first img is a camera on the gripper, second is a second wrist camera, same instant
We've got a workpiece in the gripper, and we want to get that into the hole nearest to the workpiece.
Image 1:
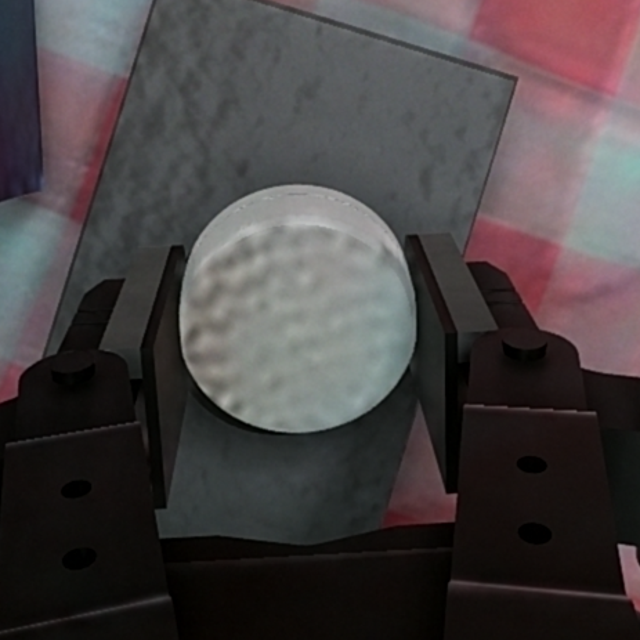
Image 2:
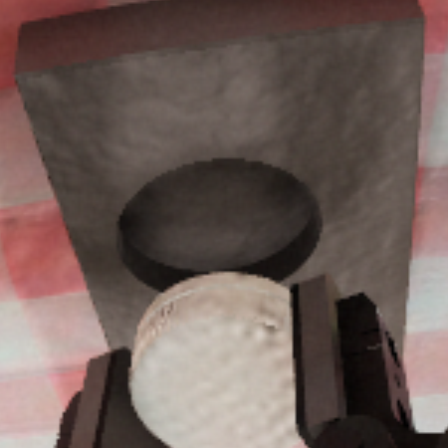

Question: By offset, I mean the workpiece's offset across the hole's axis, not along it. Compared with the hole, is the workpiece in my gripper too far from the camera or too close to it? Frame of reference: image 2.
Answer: It's too far from the camera.

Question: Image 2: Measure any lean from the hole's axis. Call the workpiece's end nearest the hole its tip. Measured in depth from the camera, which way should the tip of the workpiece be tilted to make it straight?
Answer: Toward the camera

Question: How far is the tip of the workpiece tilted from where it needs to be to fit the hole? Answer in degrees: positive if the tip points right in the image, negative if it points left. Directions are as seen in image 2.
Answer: +7°

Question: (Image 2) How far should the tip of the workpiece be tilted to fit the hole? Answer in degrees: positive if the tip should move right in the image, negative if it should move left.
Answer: -7°
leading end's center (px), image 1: (296,290)
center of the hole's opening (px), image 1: (277,322)
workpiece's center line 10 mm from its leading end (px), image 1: (298,319)
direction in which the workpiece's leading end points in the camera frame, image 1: [-0.04, -0.27, 0.96]
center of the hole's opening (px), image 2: (219,235)
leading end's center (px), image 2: (230,349)
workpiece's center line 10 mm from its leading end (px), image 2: (228,385)
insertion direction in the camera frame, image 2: [-0.12, -0.82, 0.57]
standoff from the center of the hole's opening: 20.1 mm
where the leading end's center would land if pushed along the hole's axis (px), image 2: (221,267)
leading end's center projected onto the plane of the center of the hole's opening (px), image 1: (298,271)

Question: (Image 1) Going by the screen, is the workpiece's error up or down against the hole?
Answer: The error is up on the screen.

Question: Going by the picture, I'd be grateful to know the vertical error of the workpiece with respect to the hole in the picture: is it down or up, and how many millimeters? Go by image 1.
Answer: Up, 9.0 mm
